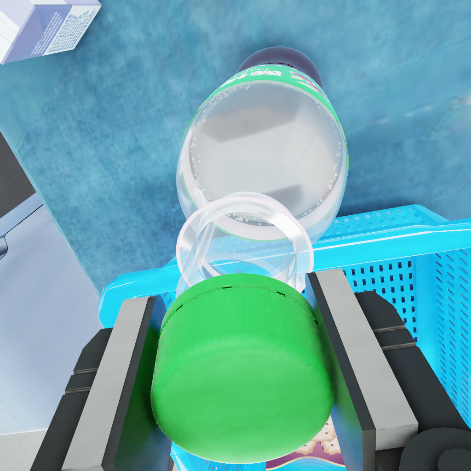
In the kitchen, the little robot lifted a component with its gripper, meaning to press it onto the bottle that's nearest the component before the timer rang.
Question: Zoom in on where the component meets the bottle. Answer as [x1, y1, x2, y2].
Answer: [100, 181, 390, 471]
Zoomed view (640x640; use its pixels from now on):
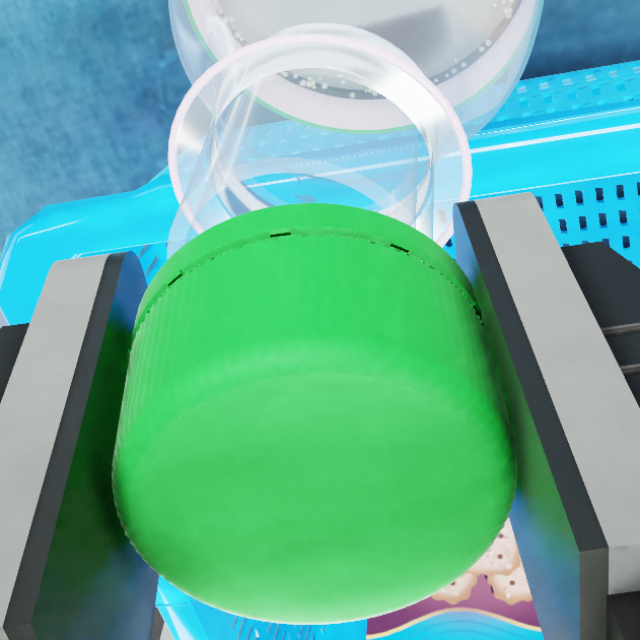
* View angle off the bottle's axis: 39°
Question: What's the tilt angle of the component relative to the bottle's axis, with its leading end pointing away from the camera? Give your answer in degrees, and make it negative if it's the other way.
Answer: 2
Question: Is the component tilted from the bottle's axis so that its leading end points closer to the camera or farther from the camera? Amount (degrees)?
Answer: Farther, 2°
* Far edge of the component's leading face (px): (286, 465)
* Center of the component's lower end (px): (308, 345)
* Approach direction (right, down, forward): [0.12, -0.49, 0.86]
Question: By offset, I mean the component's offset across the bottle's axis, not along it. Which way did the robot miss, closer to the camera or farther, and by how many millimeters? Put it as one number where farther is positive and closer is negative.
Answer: +3 mm
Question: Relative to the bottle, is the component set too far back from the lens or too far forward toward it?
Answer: Too far back from the lens, 3 mm.
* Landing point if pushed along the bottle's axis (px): (316, 298)
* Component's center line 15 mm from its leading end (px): (315, 489)
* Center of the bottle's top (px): (297, 271)
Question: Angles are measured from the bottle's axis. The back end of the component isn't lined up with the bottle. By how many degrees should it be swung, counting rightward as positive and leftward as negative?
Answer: -8°
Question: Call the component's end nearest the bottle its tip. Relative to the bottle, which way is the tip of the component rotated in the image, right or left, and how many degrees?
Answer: Left, 8 degrees
